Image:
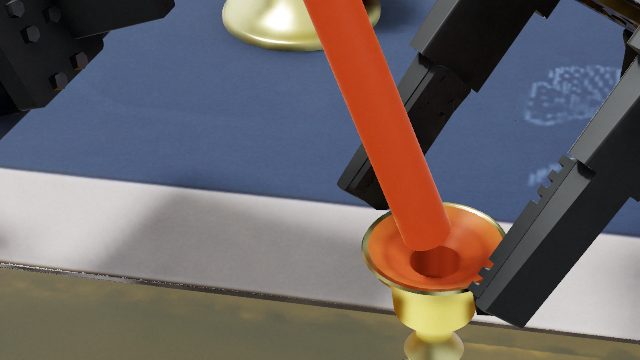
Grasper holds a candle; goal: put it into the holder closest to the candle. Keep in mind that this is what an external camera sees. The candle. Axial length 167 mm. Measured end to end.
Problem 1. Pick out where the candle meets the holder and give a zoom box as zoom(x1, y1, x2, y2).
zoom(310, 60, 610, 360)
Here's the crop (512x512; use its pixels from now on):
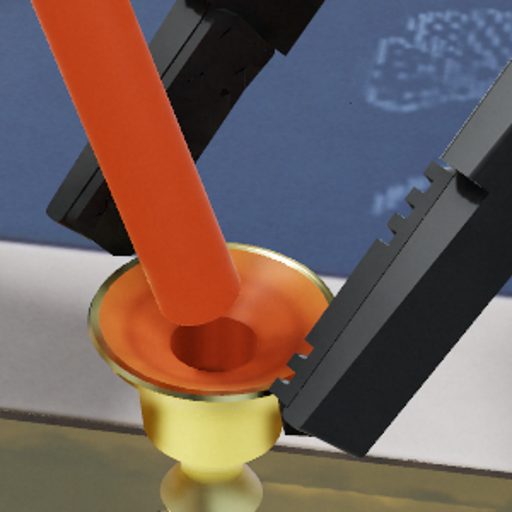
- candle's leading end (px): (202, 301)
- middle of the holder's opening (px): (214, 315)
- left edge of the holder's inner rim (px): (103, 312)
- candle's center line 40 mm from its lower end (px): (103, 57)
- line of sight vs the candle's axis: 56 degrees
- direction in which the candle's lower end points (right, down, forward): [0.36, 0.79, 0.49]
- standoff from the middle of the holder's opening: 5.0 mm
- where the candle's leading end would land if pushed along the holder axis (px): (202, 330)
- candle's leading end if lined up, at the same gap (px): (215, 286)
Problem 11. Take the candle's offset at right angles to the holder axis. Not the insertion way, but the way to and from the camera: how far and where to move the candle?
3.5 mm farther from the camera
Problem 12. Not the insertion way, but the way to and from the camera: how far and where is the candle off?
3.5 mm too close to the camera
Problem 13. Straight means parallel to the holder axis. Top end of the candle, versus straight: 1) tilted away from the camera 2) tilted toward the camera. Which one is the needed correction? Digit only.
2
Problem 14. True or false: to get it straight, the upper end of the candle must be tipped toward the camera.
True
